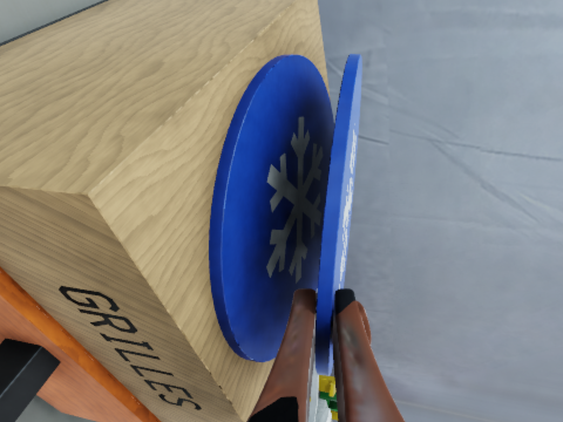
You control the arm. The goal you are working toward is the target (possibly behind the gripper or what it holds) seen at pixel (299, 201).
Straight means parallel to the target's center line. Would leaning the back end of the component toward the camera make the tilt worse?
No
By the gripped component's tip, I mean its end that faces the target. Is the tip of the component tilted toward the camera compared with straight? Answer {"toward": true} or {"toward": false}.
{"toward": true}
